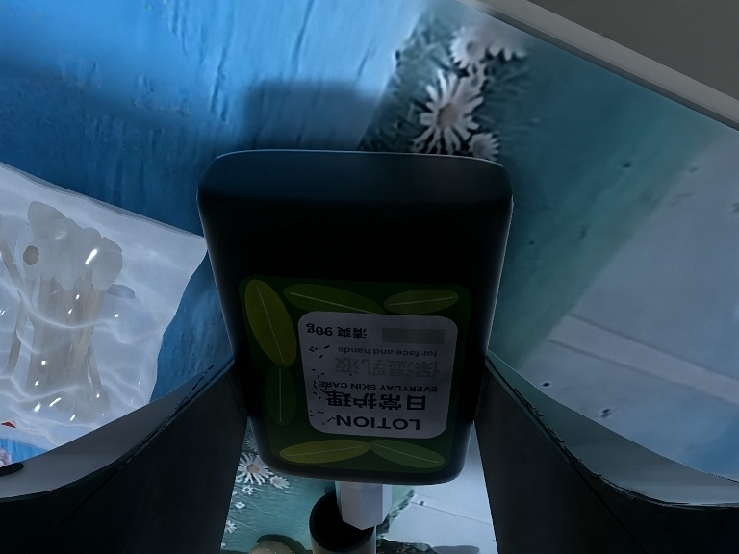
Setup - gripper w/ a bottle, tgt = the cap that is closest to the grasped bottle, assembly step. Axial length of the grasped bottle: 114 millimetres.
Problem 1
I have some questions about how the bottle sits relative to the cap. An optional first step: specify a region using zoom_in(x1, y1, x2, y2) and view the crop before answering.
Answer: zoom_in(280, 344, 490, 554)
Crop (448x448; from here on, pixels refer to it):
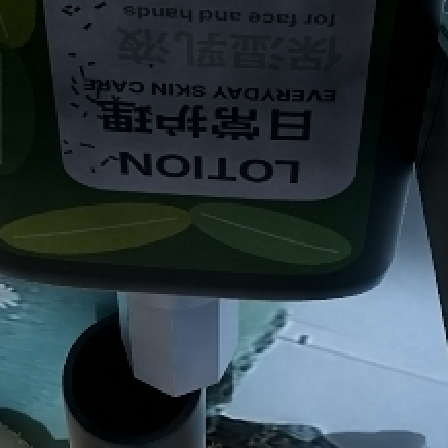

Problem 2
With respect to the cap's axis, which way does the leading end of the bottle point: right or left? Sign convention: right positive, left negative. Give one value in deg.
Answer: 0

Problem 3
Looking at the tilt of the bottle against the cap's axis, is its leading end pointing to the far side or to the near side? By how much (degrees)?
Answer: 0°

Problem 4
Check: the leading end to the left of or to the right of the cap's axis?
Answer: Right

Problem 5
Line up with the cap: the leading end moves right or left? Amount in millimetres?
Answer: 7.0 mm left
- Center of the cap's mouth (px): [133, 375]
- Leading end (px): [179, 340]
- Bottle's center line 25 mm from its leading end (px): [176, 240]
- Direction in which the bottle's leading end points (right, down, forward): [0.01, 0.77, 0.64]
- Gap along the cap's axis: 9.4 mm
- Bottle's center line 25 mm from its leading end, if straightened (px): [176, 238]
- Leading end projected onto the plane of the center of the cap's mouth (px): [180, 374]
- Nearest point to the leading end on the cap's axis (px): [130, 341]
